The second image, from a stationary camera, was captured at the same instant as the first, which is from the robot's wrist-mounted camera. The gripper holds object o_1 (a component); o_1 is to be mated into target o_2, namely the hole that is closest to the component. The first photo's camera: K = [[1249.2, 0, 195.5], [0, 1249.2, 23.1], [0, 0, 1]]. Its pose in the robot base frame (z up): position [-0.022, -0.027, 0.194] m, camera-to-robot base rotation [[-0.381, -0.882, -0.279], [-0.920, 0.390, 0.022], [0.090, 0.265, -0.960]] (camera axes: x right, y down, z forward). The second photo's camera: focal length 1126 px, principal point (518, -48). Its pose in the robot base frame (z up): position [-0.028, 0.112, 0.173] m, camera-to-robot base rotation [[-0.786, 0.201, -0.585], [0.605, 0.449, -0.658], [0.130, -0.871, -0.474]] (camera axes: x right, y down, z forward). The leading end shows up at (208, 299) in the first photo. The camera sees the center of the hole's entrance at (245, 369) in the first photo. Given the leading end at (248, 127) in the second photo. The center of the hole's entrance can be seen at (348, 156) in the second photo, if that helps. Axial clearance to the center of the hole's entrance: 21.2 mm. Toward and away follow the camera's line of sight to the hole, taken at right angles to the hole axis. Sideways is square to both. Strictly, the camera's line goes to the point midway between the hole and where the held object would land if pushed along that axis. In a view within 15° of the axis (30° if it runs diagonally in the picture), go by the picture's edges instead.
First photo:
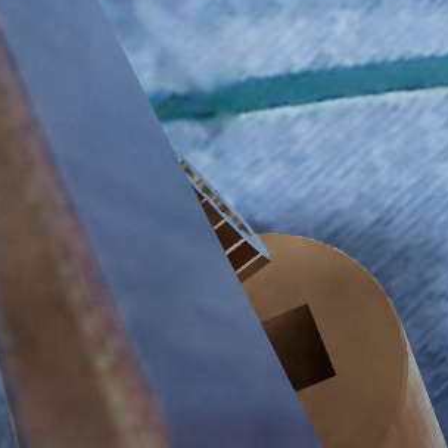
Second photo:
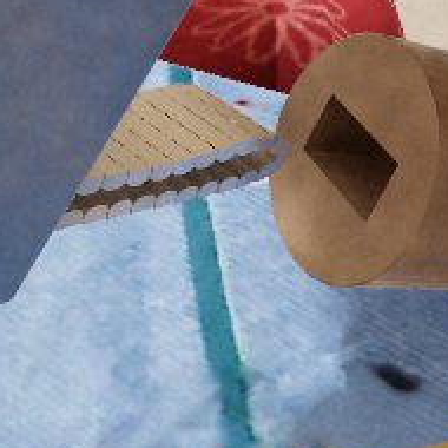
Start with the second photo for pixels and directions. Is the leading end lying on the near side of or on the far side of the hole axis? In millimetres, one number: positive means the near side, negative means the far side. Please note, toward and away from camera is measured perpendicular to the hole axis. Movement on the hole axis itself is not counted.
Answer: 0.4

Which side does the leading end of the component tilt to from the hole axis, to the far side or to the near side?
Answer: far side

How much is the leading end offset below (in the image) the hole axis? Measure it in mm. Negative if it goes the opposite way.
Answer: -2.2

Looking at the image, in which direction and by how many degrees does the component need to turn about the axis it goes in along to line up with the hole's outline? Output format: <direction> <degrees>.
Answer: clockwise 7

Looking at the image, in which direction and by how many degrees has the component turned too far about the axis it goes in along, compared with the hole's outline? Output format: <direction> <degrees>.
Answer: counterclockwise 7

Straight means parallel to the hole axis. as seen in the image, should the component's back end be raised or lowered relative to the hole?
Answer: it should be raised.

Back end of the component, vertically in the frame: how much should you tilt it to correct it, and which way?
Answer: 13°, up
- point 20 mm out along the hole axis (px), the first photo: (200, 291)
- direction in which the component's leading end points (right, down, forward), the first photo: [0.54, 0.61, 0.58]
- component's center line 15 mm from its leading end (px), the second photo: (171, 141)
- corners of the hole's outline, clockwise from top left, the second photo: (332, 93), (398, 164), (365, 223), (302, 148)
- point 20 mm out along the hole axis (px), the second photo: (250, 143)
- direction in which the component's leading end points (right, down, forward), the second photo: [0.52, 0.01, 0.86]
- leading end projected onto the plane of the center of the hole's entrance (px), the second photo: (352, 142)
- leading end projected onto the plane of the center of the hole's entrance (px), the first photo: (255, 382)
